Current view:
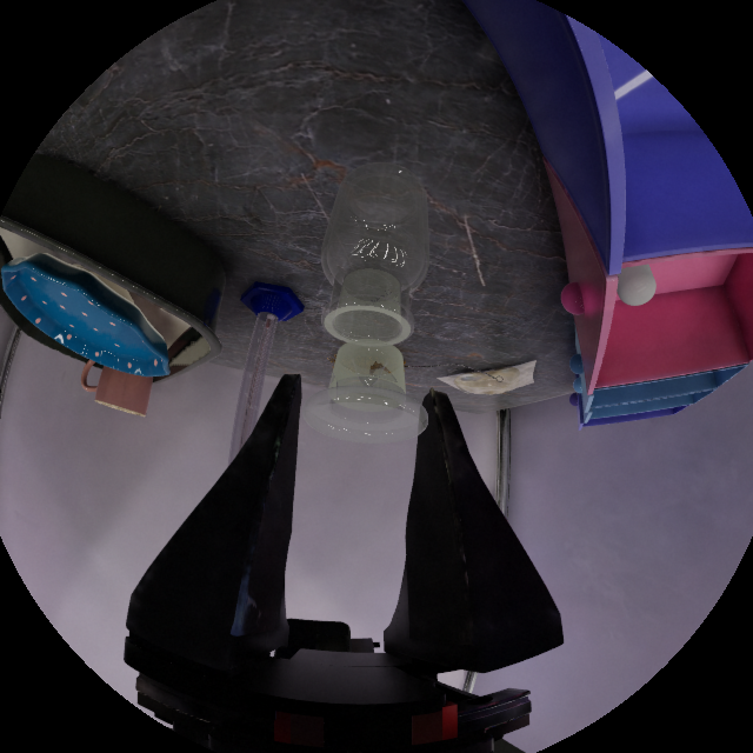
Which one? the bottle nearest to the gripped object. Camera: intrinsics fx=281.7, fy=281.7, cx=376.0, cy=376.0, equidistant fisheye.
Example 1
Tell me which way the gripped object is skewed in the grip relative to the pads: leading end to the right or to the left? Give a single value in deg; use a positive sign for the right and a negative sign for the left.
0

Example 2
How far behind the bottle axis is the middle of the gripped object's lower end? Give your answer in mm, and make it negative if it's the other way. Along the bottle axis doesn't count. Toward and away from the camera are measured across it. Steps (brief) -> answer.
Leading end at [370, 358], bottle at [366, 328]
Gap along the axis ≈ 12.9 mm
Pushed straight in, it lands at [373, 325]
Its miss has a component of 3.7 px toward the viewer
Scale that way ≈ 1.29 px/mm
Offset = 3.7 / 1.29 = 2.9 mm
So: -2.9

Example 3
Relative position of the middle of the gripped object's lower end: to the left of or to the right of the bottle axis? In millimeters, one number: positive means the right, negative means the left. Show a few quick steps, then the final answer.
Leading end at [370, 358], bottle at [366, 328]
Gap along the axis ≈ 12.9 mm
Pushed straight in, it lands at [373, 325]
Its miss has a component of 6.0 px to the right
Scale that way ≈ 2.78 px/mm
Offset = 6.0 / 2.78 = 2.2 mm
So: 2.2

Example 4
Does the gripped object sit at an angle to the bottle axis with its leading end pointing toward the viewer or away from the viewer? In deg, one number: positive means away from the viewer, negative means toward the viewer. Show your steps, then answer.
If it were straight, the gripped object would be seen about 69° from end-on
It's seen about 57° from end-on
Its rear end leans 69 - 57 = 12° toward the viewer, so its leading end points away from the viewer
So: 12
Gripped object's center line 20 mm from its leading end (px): [365, 414]
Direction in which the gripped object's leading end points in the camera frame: [0.06, -0.86, 0.50]
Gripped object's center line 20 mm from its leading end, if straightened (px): [364, 417]
